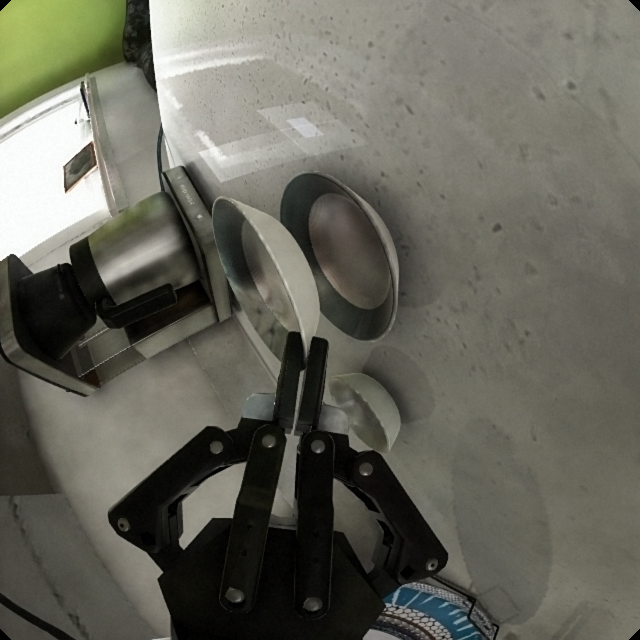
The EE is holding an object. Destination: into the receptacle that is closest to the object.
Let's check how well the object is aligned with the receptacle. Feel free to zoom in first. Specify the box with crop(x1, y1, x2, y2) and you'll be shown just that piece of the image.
crop(220, 70, 510, 360)
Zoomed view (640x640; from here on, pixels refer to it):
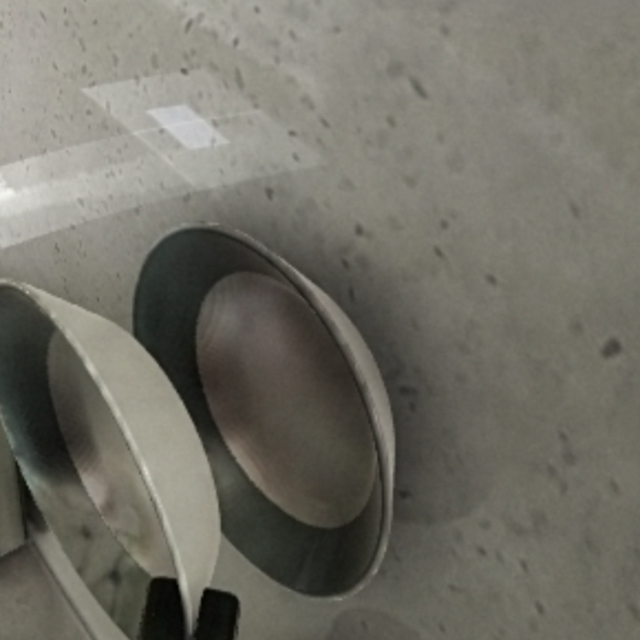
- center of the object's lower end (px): (148, 444)
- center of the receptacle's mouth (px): (238, 422)
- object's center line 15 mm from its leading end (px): (89, 472)
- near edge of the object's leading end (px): (199, 418)
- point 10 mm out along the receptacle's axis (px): (201, 439)
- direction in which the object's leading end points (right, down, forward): [0.81, -0.45, 0.38]
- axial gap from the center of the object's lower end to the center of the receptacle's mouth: 18.5 mm
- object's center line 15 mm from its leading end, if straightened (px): (89, 472)
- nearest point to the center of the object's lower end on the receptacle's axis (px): (168, 455)
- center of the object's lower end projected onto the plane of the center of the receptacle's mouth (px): (216, 412)
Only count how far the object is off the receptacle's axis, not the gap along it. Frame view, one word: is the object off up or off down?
up
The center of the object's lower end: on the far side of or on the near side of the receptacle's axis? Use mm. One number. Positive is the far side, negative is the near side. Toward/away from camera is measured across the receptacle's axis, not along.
7.5
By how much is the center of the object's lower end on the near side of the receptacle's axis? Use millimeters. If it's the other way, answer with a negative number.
-7.5
